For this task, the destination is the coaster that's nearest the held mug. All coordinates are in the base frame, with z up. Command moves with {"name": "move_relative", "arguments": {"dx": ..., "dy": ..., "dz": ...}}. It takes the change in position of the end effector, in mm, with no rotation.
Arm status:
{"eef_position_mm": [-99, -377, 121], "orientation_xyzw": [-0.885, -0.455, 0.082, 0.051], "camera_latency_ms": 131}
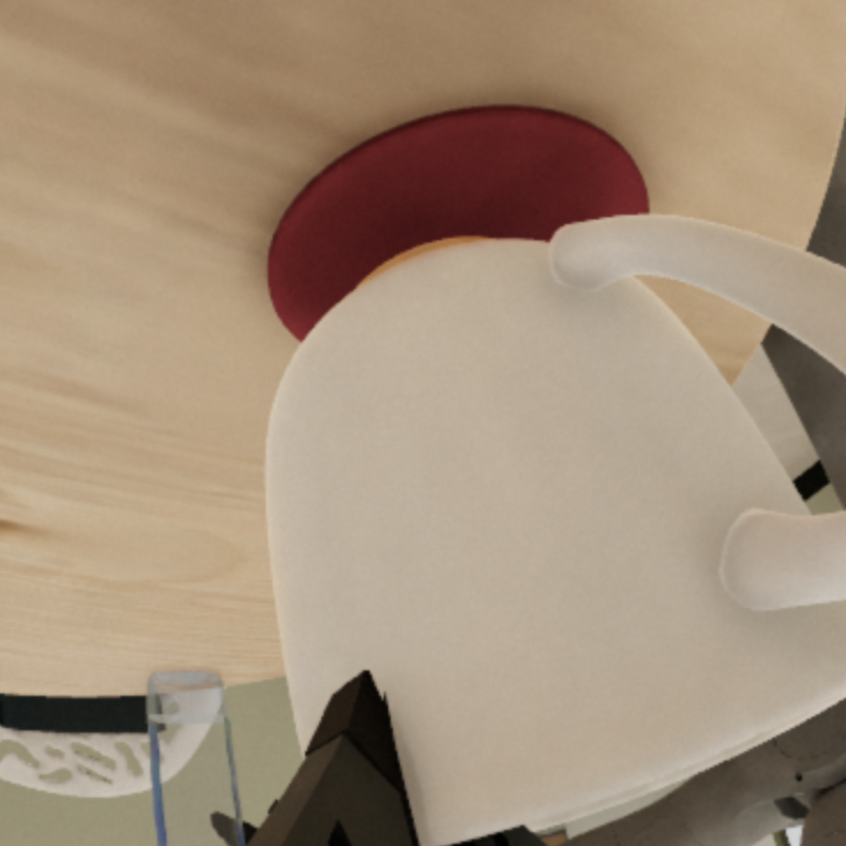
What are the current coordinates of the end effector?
[-99, -377, 121]

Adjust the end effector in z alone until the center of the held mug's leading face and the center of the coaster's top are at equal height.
{"name": "move_relative", "arguments": {"dx": 0, "dy": 0, "dz": -17}}

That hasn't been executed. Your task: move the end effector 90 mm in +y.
{"name": "move_relative", "arguments": {"dx": 0, "dy": 90, "dz": 0}}
